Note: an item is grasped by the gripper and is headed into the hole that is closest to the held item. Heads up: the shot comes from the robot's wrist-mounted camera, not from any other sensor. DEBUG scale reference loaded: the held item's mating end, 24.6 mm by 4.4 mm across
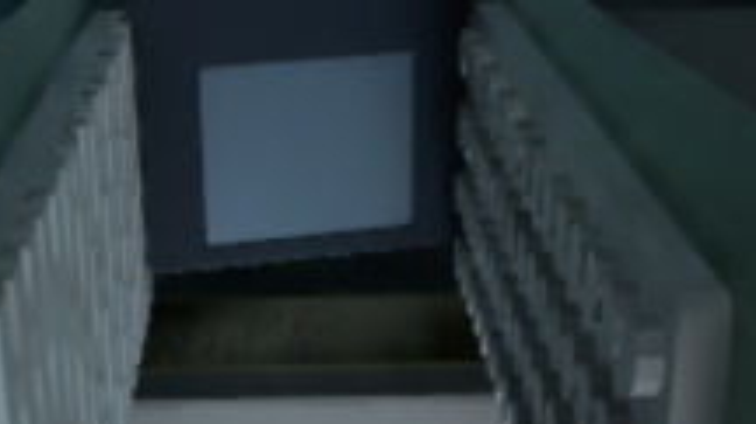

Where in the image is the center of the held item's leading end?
(303, 249)
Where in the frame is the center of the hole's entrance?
(312, 330)
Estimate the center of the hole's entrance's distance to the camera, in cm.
12.9 cm
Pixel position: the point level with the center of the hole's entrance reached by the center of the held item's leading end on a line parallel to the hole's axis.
(303, 332)
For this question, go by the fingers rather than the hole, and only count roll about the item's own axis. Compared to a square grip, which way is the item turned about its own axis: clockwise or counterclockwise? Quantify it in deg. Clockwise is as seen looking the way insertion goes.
counterclockwise, 15°
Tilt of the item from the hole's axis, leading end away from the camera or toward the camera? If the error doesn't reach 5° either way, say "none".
toward
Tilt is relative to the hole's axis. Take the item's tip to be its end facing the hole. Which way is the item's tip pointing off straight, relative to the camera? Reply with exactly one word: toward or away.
toward
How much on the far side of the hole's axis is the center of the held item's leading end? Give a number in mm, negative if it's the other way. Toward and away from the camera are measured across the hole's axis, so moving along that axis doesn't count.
-0.4
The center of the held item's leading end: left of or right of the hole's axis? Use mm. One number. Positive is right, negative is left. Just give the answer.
-0.7
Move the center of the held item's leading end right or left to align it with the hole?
right
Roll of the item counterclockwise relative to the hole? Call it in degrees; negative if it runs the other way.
+15
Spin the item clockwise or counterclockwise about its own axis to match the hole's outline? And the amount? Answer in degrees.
clockwise, 15°
